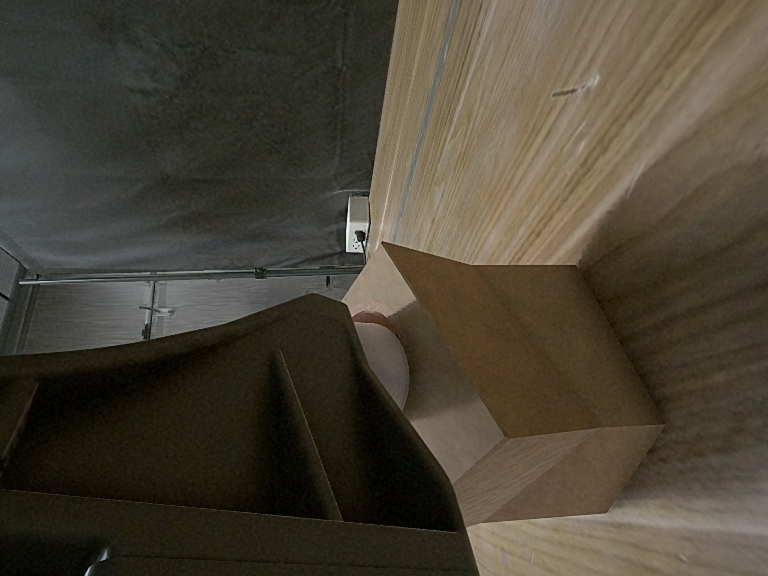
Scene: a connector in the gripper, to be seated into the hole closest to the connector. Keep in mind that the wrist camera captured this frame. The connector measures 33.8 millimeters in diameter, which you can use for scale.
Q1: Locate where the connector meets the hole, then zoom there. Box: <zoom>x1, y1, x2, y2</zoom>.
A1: <zoom>240, 270, 490, 520</zoom>
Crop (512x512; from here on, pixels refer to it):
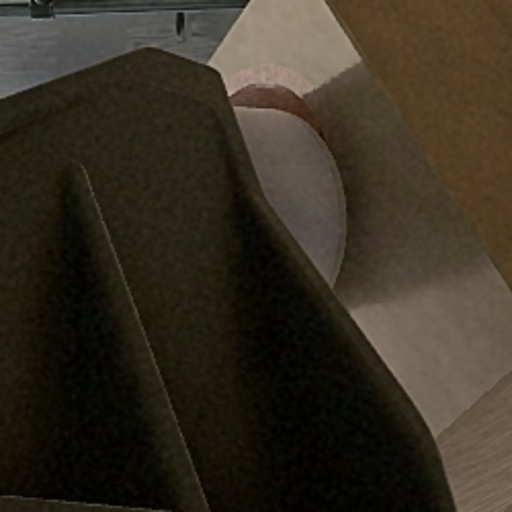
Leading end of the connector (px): (271,217)
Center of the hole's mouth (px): (255,194)
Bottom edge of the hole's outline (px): (250,312)
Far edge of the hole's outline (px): (189,193)
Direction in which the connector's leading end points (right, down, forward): [0.73, 0.09, 0.68]
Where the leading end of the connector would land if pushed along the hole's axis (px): (281,217)
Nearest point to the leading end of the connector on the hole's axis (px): (246,194)
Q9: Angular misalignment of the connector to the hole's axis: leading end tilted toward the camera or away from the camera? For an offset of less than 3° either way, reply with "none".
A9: none
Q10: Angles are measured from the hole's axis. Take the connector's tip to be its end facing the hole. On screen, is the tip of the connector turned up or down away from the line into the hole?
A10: up
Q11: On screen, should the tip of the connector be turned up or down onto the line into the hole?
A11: down
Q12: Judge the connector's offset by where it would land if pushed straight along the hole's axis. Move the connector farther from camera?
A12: Yes
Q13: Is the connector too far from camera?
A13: No
